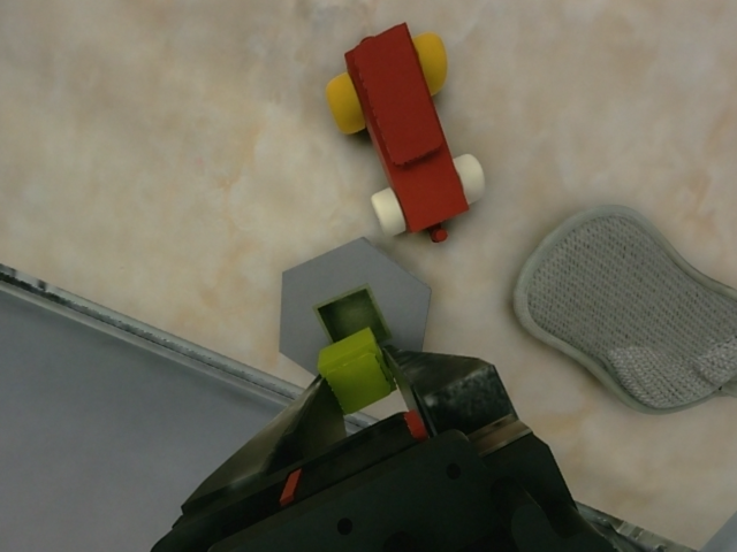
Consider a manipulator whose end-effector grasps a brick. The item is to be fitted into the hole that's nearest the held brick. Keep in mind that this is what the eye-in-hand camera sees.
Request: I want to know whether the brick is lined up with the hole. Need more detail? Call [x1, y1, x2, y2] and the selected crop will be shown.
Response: [200, 200, 450, 450]
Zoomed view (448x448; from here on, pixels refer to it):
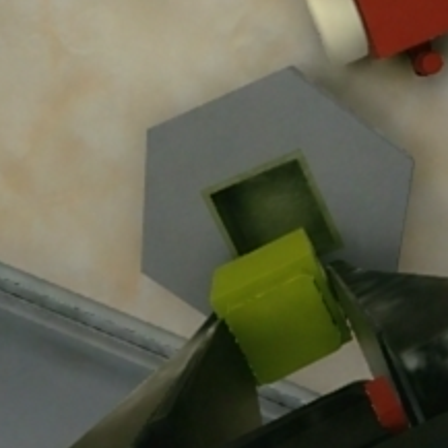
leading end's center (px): (279, 288)
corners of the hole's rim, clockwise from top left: (208, 194), (296, 157), (335, 243), (249, 277)
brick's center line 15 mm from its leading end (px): (282, 313)
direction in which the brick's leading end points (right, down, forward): [-0.13, -0.16, 0.98]
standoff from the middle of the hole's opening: 6 mm
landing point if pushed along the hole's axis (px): (280, 279)

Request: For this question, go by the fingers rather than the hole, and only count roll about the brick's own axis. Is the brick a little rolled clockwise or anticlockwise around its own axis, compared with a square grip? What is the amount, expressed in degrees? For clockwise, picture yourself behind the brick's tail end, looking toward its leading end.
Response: 2.2° anticlockwise

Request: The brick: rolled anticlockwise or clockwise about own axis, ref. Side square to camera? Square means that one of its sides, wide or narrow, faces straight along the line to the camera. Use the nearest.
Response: anticlockwise

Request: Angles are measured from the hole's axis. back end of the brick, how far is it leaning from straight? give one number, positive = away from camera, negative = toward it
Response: -2.9°

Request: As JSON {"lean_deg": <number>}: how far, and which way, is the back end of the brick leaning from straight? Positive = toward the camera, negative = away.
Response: {"lean_deg": 2.9}

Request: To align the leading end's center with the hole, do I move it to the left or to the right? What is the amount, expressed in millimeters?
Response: 7 mm left

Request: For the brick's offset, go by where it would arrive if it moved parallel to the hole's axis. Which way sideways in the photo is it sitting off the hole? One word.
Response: right

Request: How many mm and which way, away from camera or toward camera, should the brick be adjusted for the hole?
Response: 21 mm toward the camera.

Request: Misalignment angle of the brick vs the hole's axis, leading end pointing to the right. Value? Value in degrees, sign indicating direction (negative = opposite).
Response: -9.2

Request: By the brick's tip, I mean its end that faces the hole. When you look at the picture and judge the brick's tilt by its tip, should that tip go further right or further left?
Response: The tip should go further right.
